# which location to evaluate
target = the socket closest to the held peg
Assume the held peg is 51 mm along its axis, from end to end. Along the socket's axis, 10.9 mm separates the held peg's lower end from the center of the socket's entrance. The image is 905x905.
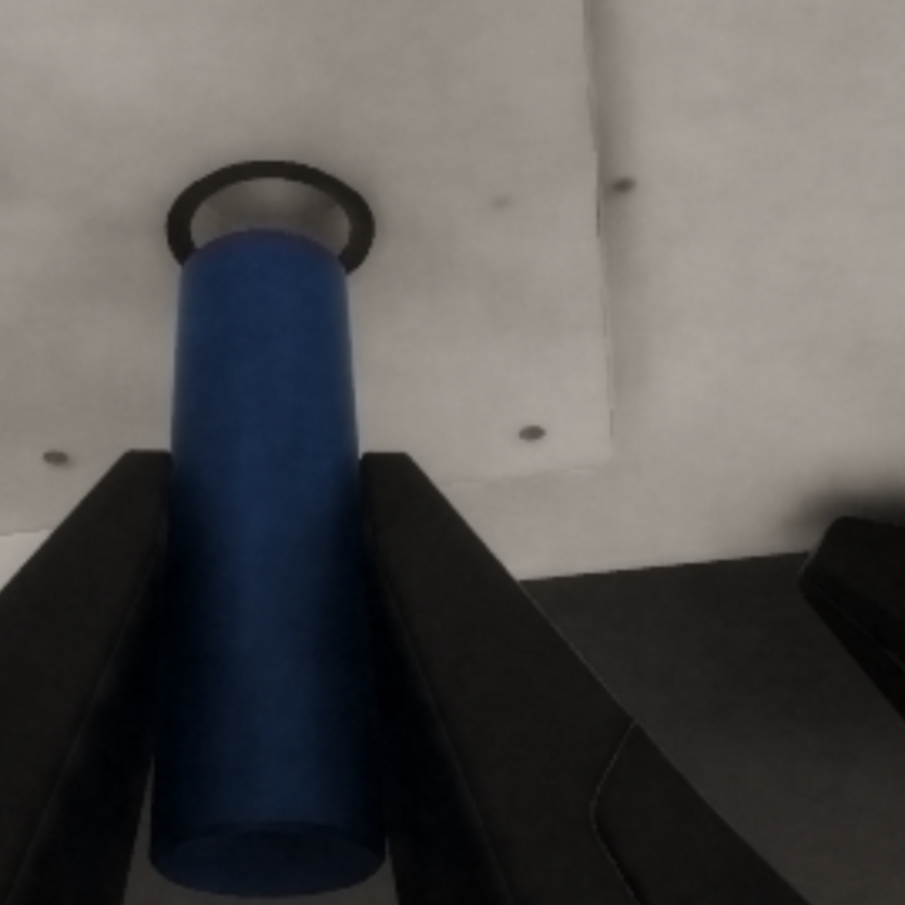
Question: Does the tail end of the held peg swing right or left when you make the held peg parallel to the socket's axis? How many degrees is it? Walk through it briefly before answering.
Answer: Leading end at (263, 281)
50 mm back along its center line: (261, 856)
If it were straight, that would be at (254, 857)
The difference has a component of 7.0 px right
At about 14.87 px/mm, that's 7.0 / 14.87 = 0.5 mm
Its tail end leans asin(0.5 / 50) = 1° that way, so its leading end points left
So: Left, 1 deg
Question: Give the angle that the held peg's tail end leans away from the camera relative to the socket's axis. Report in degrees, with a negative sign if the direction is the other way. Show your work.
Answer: If it were straight, the held peg would be seen about 51° from end-on
It's seen about 50° from end-on
Its tail end leans 51 - 50 = 1° toward the camera, so its leading end points away from the camera
So: -1
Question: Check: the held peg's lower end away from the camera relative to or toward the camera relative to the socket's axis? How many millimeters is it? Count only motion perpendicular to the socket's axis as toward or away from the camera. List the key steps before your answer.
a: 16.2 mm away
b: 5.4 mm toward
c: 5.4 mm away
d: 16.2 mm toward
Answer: Leading end at (263, 281), socket at (270, 234)
Gap along the axis ≈ 10.9 mm
Pushed straight in, it lands at (264, 198)
Its miss has a component of 35.5 px toward the camera
Scale that way ≈ 6.55 px/mm
Offset = 35.5 / 6.55 = 5.4 mm
So: b
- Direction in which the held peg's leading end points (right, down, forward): [-0.01, -0.72, 0.69]
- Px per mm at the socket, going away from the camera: 6.3
